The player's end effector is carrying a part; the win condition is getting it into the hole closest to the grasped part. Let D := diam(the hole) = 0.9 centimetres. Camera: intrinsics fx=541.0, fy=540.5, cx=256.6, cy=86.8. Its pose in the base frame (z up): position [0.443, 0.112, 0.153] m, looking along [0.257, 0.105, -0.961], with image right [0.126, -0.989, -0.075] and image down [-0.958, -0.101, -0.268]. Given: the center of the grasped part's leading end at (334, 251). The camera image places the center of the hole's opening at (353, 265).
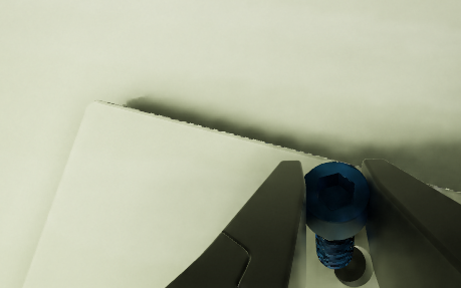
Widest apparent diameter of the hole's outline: 41 px
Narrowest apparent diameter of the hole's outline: 39 px
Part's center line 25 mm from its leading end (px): (335, 198)
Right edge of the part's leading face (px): (353, 250)
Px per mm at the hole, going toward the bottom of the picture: 4.6
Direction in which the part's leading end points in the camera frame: [0.11, 0.63, 0.77]
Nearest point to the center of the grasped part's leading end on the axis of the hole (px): (355, 266)
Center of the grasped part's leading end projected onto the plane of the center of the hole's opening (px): (333, 250)
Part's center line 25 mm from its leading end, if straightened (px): (343, 254)
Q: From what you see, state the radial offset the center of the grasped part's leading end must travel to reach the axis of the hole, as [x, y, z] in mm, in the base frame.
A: [-2.8, -4.8, 0.0]
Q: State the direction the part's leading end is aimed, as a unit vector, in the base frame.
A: [-0.40, -0.09, -0.91]
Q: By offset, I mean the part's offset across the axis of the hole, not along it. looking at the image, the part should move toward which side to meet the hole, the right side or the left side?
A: the right side
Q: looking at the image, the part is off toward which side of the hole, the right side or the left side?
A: the left side
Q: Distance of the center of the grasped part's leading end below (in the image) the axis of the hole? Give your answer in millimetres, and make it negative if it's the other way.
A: -3.3
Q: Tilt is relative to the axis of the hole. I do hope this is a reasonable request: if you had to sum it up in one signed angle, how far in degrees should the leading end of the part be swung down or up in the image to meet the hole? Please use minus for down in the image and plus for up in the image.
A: +24°
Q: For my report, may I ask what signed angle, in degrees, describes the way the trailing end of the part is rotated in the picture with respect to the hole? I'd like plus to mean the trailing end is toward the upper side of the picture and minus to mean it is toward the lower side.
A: +24°
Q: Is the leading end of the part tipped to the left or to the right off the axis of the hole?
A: Right
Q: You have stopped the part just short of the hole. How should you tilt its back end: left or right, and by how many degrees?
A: Right, 2°
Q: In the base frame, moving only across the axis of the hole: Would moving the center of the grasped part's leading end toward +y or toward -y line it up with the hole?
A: -y
